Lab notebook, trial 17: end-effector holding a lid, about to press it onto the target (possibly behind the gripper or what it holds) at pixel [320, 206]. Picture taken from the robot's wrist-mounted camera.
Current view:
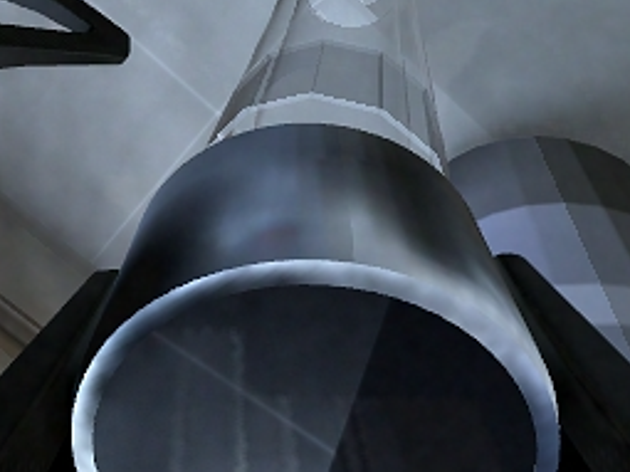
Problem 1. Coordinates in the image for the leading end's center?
(306, 281)
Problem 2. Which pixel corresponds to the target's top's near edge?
(337, 95)
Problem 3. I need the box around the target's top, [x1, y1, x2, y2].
[198, 96, 451, 300]
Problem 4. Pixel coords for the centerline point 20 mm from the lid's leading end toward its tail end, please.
(309, 384)
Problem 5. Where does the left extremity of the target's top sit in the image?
(197, 181)
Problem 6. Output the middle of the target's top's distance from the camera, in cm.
13.5 cm
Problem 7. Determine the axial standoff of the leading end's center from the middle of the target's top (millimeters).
24.9
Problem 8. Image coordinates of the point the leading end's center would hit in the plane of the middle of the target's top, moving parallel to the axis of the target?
(320, 191)
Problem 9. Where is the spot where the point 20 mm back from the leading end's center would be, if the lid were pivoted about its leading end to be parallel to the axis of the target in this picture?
(290, 390)
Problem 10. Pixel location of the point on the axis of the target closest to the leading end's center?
(307, 298)
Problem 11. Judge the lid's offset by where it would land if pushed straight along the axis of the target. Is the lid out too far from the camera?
No
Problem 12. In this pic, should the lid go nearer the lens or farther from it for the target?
Farther
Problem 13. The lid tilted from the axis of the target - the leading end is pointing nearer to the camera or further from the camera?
Further
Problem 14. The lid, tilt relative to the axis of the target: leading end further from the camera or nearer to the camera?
Further
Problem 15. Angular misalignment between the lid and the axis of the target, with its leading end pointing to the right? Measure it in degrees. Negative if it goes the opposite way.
-8
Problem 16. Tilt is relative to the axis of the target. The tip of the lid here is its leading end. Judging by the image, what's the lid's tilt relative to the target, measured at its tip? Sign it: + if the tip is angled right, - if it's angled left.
-8°
